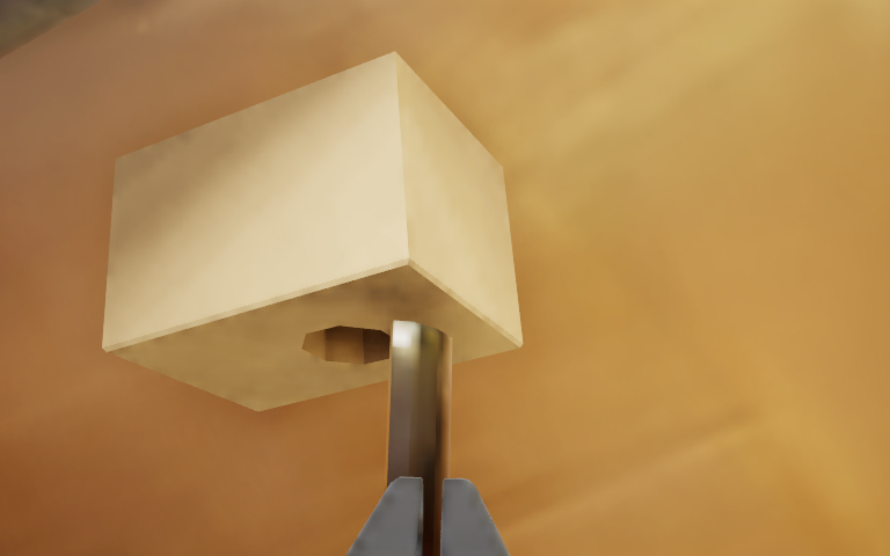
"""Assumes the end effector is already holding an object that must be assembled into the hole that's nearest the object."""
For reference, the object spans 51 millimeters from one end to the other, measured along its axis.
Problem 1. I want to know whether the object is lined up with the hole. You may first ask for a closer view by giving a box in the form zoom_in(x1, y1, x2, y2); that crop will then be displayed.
zoom_in(190, 50, 600, 460)
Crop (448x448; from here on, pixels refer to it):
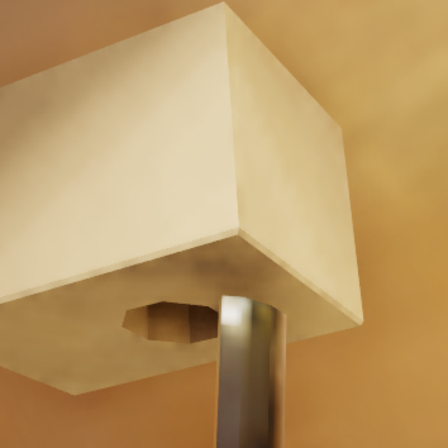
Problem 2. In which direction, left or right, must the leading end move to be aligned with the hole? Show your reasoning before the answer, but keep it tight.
Leading end at (253, 303), hole at (177, 323)
Gap along the axis ≈ 4.1 mm
Pushed straight in, it lands at (250, 269)
Its miss has a component of 76.1 px right
Scale that way ≈ 8.47 px/mm
Offset = 76.1 / 8.47 = 9.0 mm
Final answer: left
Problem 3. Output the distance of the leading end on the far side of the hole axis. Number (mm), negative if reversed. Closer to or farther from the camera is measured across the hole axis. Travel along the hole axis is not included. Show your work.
Leading end at (253, 303), hole at (177, 323)
Gap along the axis ≈ 4.1 mm
Pushed straight in, it lands at (250, 269)
Its miss has a component of 50.2 px to the near side
Scale that way ≈ 3.25 px/mm
Offset = 50.2 / 3.25 = 15.4 mm
Final answer: -15.4
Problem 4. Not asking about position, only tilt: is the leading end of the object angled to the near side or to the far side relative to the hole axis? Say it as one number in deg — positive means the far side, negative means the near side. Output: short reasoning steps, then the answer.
Leading end at (253, 303)
10 mm back along its center line: (250, 392)
If it were straight, that would be at (259, 389)
The difference has a component of 3.3 px to the far side
At about 2.86 px/mm, that's 3.3 / 2.86 = 1.2 mm
Its back end leans asin(1.2 / 10) = 7° that way, so its leading end points to the near side
Final answer: -7
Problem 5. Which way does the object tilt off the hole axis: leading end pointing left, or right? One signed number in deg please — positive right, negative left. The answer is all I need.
5
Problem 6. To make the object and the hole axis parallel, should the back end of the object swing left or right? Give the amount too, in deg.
5° right
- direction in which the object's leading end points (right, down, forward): [0.02, -0.95, 0.32]
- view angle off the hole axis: 69°
